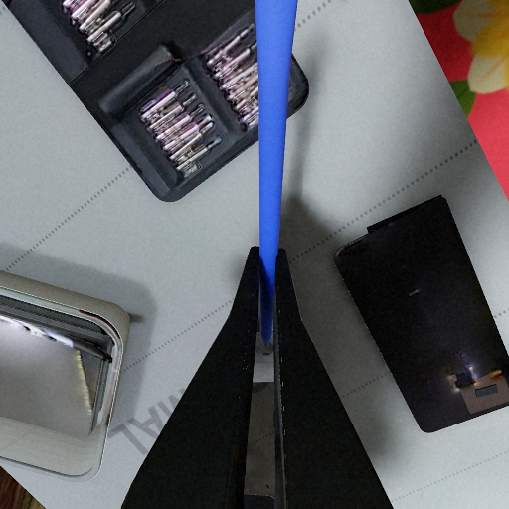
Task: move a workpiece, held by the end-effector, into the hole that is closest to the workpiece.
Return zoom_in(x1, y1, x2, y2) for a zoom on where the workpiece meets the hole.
zoom_in(210, 290, 310, 390)
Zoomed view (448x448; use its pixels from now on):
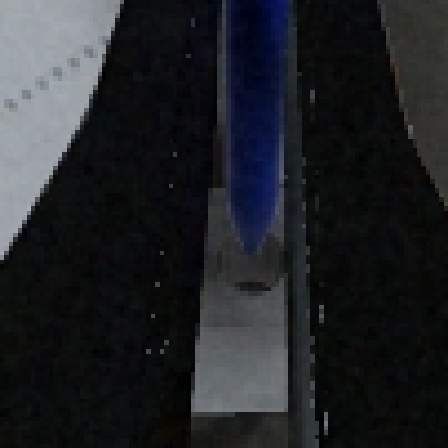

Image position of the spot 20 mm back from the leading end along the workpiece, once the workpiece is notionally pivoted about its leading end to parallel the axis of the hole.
x=254, y=171

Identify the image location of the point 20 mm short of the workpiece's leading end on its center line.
x=253, y=172

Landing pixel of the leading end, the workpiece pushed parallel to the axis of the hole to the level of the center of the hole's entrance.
x=250, y=258

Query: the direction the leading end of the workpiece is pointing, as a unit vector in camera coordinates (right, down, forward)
[0.02, 0.65, 0.76]

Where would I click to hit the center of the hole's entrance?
x=251, y=260

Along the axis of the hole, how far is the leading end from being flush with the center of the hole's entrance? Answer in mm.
3 mm

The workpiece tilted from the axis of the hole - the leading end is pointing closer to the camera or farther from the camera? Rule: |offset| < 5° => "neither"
neither

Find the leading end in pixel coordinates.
x=251, y=249
